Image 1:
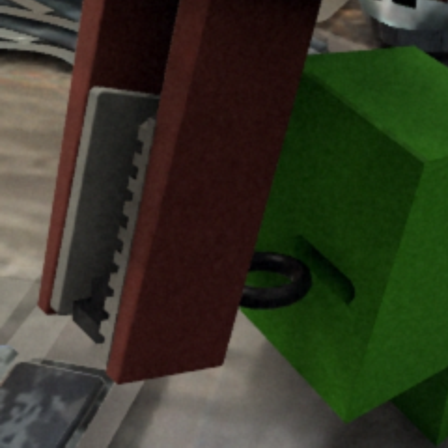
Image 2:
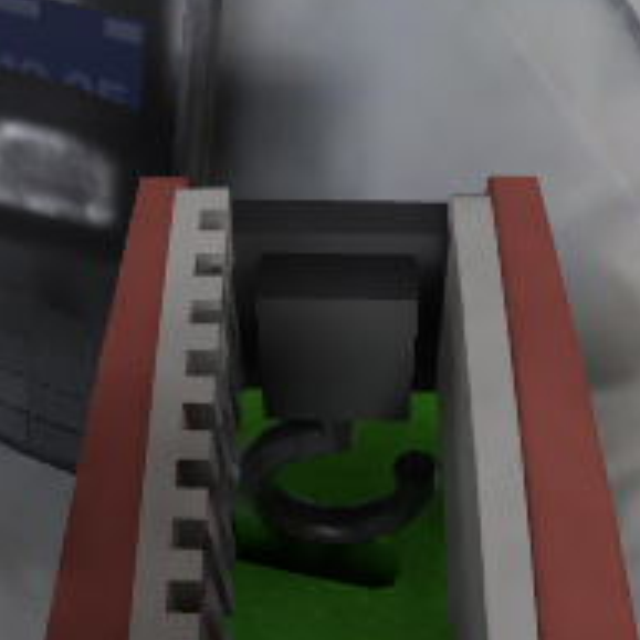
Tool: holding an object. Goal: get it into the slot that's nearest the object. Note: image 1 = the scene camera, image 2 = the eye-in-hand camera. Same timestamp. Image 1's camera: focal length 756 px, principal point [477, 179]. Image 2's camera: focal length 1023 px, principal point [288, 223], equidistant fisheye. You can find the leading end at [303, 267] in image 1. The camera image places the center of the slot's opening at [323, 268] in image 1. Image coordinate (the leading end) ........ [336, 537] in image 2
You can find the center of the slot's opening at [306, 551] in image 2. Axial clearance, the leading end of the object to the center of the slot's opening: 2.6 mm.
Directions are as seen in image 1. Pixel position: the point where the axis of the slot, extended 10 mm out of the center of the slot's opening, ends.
[284, 282]

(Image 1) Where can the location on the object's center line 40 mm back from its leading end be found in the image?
[113, 322]

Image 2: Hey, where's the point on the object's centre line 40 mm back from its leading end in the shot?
[338, 256]

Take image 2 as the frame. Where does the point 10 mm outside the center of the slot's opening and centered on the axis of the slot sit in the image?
[303, 497]

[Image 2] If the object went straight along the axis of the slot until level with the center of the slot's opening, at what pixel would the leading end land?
[336, 551]

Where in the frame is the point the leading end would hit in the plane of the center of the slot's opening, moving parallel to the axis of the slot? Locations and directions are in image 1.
[313, 263]

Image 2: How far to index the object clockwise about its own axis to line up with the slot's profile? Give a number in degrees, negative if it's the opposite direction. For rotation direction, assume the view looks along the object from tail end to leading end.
13

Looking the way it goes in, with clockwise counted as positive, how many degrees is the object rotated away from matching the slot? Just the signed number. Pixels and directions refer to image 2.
-13

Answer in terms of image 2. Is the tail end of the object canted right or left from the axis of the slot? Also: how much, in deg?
Right, 1°

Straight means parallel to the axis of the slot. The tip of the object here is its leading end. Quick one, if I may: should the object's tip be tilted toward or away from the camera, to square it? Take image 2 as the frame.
Toward

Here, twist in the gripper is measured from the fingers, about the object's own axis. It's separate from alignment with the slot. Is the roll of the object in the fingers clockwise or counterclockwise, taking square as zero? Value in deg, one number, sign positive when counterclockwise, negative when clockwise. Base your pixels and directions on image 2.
-2

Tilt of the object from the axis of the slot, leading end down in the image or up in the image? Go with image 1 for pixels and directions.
Down

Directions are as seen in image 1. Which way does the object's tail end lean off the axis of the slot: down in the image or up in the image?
Up
